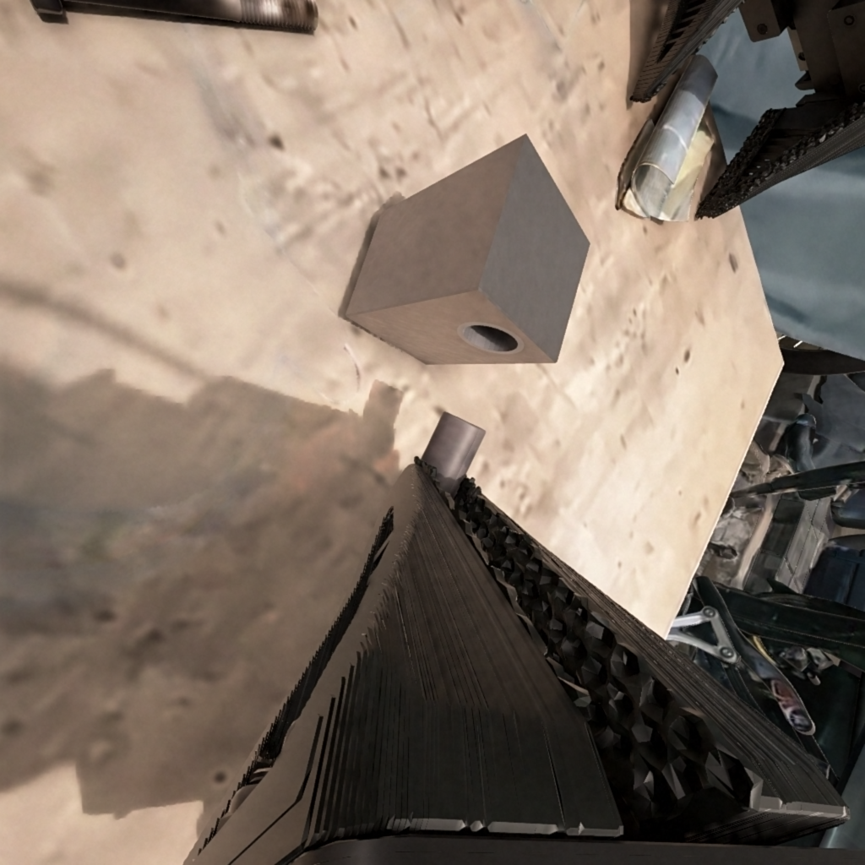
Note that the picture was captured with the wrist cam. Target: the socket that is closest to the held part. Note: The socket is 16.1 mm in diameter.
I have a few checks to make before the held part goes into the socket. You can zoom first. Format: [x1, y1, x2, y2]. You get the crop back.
[360, 290, 620, 550]
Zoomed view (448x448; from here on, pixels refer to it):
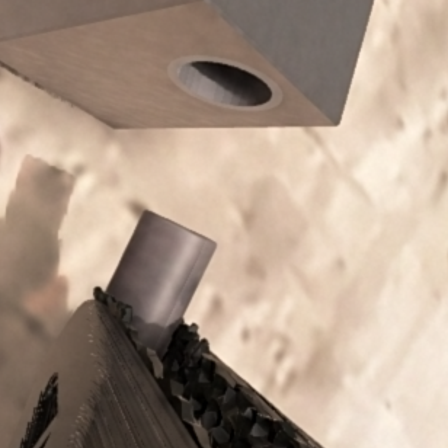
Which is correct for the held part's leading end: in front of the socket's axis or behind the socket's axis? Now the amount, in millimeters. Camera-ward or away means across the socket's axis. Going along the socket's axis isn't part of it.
Behind, 0.5 mm
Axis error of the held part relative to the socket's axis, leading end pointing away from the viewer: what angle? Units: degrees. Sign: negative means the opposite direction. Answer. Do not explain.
-8.6
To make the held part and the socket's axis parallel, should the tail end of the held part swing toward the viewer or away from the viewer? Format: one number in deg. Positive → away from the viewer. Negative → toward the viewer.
-8.6
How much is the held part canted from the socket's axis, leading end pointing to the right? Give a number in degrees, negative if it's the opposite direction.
8.9
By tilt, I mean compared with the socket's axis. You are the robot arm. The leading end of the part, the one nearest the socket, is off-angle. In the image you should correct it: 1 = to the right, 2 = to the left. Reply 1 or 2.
2
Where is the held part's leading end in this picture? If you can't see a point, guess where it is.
(181, 225)
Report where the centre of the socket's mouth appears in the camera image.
(223, 85)
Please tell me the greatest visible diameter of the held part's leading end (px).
82 px
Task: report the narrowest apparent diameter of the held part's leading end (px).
1 px
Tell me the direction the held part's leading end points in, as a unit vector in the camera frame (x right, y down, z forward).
[0.43, -0.90, -0.05]
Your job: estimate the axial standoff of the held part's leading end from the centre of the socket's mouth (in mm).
24.7 mm
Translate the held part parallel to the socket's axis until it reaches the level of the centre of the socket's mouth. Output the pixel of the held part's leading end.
(223, 86)
